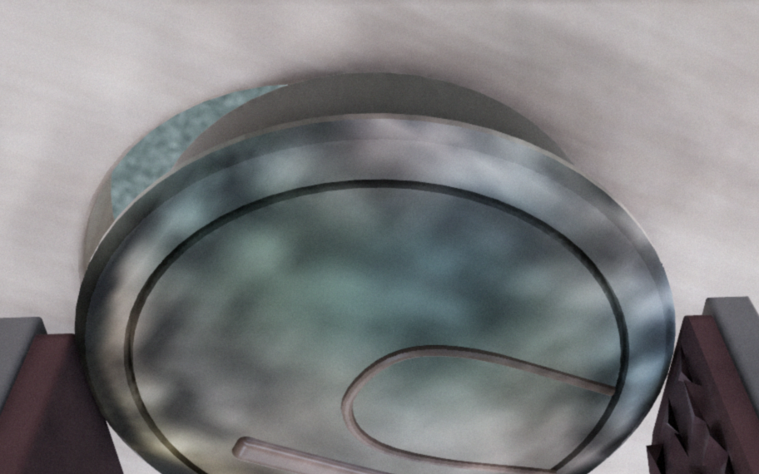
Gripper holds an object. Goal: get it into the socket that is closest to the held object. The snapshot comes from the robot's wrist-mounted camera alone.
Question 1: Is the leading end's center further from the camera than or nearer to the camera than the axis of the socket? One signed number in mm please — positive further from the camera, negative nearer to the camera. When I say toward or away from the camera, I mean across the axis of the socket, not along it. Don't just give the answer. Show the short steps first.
Leading end at [377, 268], socket at [306, 286]
Gap along the axis ≈ 5.8 mm
Pushed straight in, it lands at [373, 235]
Its miss has a component of 47.8 px nearer to the camera
Scale that way ≈ 8.01 px/mm
Offset = 47.8 / 8.01 = 6.0 mm
Answer: -6.0

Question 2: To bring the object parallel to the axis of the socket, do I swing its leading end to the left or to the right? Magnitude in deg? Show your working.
Leading end at [377, 268]
10 mm back along its center line: [376, 344]
If it were straight, that would be at [383, 335]
The difference has a component of 7.0 px to the left
At about 11.51 px/mm, that's 7.0 / 11.51 = 0.6 mm
Its tail end leans asin(0.6 / 10) = 3° that way, so its leading end points to the right
Answer: 3° left

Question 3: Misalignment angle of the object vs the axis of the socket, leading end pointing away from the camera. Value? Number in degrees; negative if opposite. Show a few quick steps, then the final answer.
Leading end at [377, 268]
10 mm back along its center line: [376, 344]
If it were straight, that would be at [383, 335]
The difference has a component of 9.1 px further from the camera
At about 8.87 px/mm, that's 9.1 / 8.87 = 1.0 mm
Its tail end leans asin(1.0 / 10) = 6° that way, so its leading end points nearer to the camera
Answer: -6

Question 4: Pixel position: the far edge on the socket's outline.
[316, 439]

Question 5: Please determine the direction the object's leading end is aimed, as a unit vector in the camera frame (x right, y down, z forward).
[-0.03, -0.66, 0.75]

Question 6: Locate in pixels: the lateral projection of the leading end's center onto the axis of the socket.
[305, 320]
